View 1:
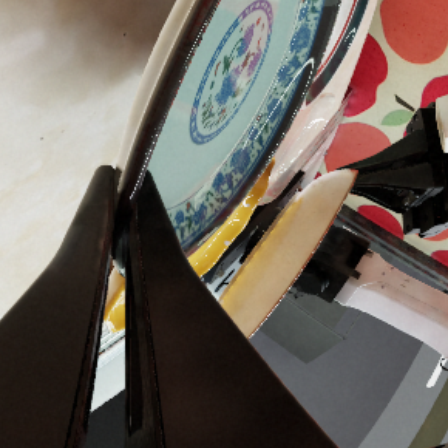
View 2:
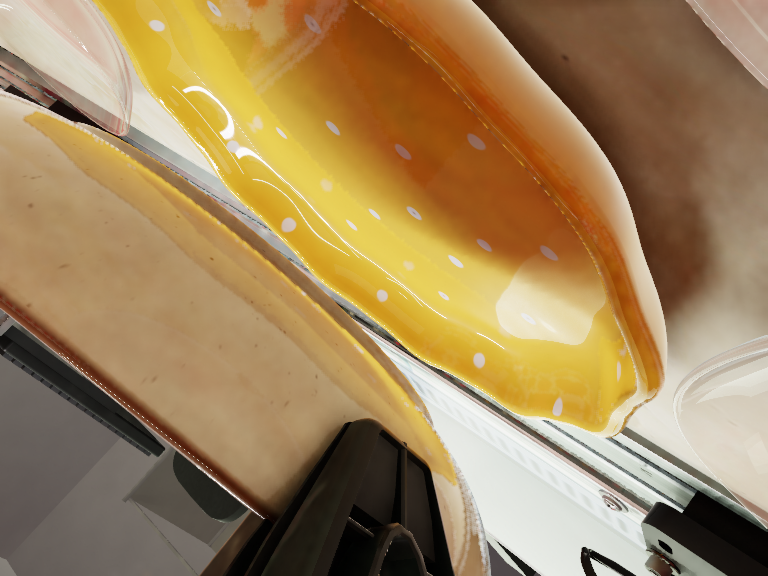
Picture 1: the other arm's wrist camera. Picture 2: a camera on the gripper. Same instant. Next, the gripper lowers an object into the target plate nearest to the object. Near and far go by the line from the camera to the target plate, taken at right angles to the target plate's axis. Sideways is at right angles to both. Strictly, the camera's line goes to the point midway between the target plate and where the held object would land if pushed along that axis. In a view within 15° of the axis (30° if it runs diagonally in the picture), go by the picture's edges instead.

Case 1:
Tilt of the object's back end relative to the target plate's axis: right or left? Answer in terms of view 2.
right
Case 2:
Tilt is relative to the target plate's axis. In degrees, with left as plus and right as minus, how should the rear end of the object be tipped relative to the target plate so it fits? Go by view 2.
+2.5°
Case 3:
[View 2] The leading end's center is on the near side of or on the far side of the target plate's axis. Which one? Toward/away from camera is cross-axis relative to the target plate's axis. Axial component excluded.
near side
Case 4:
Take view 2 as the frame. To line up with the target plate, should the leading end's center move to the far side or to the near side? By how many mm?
far side, 29.8 mm
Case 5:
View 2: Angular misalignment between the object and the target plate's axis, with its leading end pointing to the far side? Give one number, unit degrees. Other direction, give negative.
2.8
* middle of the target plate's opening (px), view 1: (199, 248)
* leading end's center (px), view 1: (260, 250)
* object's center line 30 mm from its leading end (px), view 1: (291, 269)
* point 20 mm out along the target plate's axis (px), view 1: (218, 263)
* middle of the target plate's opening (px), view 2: (342, 202)
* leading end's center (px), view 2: (247, 294)
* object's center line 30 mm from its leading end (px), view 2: (158, 396)
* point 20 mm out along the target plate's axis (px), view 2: (294, 253)
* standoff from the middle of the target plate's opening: 40.5 mm
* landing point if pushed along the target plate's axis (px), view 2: (361, 172)
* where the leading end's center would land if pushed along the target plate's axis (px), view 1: (220, 221)
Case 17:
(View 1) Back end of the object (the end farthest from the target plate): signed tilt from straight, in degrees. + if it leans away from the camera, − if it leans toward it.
1.6°
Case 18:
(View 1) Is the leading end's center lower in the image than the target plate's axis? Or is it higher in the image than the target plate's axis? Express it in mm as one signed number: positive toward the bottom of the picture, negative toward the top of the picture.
-28.1
